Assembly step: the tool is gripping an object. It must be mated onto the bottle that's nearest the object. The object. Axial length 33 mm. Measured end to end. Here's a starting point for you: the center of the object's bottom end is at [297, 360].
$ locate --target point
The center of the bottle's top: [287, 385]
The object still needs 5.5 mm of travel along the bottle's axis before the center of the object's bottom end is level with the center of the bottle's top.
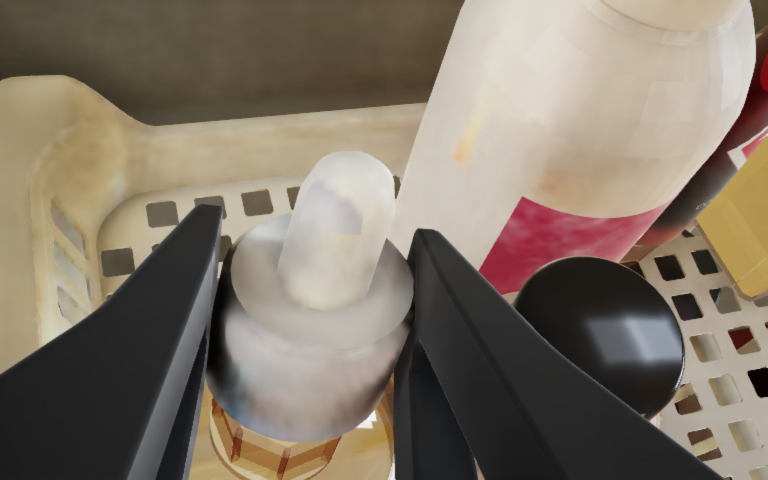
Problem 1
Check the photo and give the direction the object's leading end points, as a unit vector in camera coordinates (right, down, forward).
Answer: [-0.20, 0.70, 0.69]

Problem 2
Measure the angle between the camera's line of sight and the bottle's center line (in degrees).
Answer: 21

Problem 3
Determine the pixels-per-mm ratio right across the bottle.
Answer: 7.4

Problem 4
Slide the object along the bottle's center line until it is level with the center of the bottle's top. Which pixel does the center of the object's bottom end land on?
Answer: [293, 375]

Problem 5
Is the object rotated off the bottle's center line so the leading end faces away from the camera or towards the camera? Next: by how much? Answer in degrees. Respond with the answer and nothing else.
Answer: 15° towards

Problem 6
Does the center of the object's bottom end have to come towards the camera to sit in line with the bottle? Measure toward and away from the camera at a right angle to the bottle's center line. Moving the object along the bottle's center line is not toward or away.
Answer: yes

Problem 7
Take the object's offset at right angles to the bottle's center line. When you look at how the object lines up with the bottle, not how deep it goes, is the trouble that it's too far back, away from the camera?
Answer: Yes

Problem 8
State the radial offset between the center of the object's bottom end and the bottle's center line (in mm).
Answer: 2
